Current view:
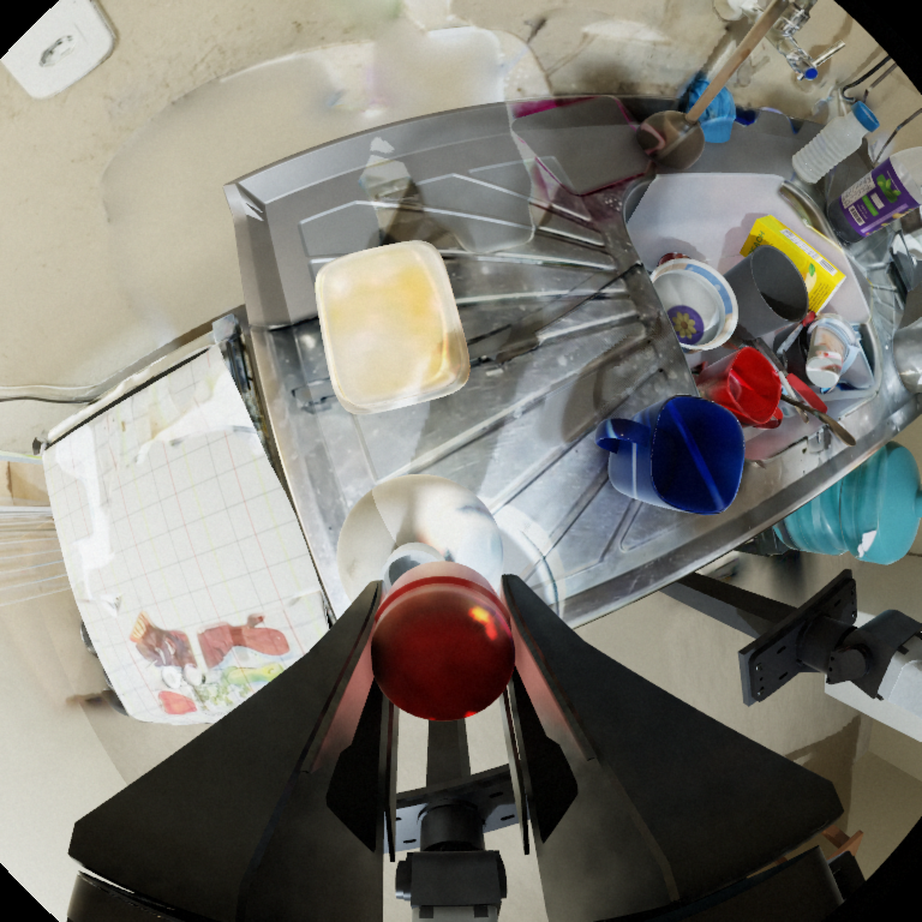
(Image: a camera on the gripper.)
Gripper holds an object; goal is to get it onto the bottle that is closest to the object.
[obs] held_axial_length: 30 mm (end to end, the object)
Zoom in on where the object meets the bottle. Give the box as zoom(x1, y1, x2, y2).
zoom(360, 530, 550, 720)
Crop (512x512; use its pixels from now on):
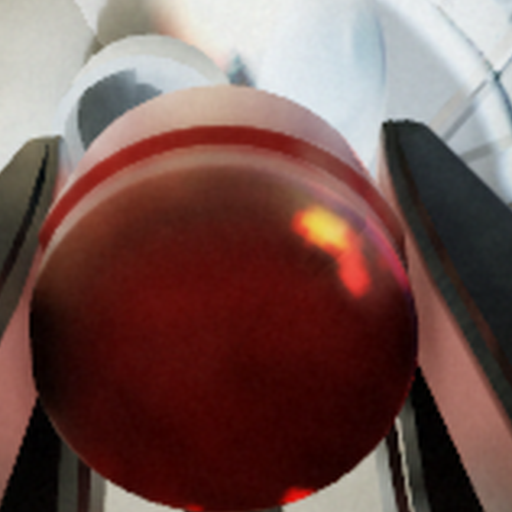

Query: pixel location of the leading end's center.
(221, 236)

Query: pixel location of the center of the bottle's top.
(144, 147)

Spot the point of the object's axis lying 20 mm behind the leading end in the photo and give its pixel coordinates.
(223, 309)

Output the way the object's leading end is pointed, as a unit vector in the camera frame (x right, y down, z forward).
[-0.05, 0.10, 0.99]

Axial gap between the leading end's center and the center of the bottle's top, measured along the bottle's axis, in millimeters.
Hard to tell from nearly end-on: probably 32 to 46 mm. A look from the side would help.

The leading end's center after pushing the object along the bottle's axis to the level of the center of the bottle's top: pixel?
(220, 143)

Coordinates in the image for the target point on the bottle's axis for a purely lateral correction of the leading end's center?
(120, 240)

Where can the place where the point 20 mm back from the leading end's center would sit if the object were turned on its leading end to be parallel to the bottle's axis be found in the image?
(223, 323)

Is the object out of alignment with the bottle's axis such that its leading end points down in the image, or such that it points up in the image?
Down

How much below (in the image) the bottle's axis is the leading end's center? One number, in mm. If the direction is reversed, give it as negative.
-1

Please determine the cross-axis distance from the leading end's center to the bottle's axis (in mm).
9
